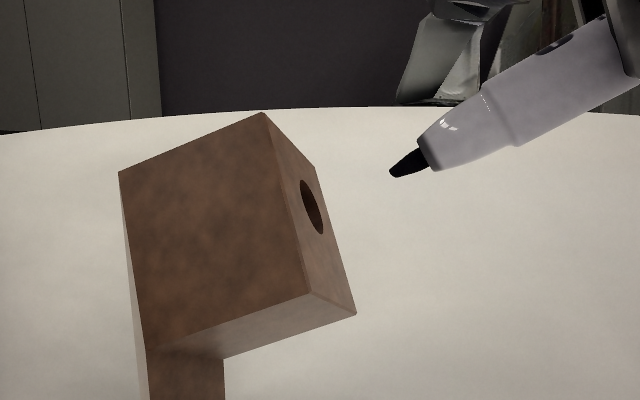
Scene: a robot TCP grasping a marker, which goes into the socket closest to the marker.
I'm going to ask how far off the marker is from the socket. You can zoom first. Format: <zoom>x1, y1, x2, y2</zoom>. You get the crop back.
<zoom>230, 0, 620, 390</zoom>
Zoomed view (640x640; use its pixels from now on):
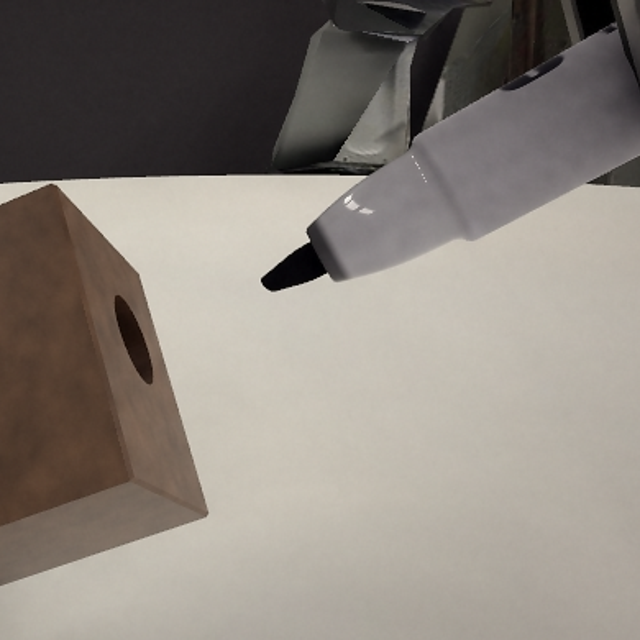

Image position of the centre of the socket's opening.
(134, 339)

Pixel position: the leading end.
(265, 286)

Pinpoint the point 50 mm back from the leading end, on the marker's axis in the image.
(605, 100)

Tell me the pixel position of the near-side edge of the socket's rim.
(124, 343)

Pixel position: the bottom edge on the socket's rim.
(151, 384)

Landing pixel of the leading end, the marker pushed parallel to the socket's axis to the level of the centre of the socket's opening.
(132, 336)

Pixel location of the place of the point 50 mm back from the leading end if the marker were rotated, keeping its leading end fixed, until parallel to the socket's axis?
(625, 149)

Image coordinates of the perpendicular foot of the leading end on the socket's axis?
(266, 289)

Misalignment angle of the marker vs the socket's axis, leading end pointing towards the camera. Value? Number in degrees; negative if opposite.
-1.4

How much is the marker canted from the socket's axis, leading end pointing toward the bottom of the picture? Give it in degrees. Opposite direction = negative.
7.9
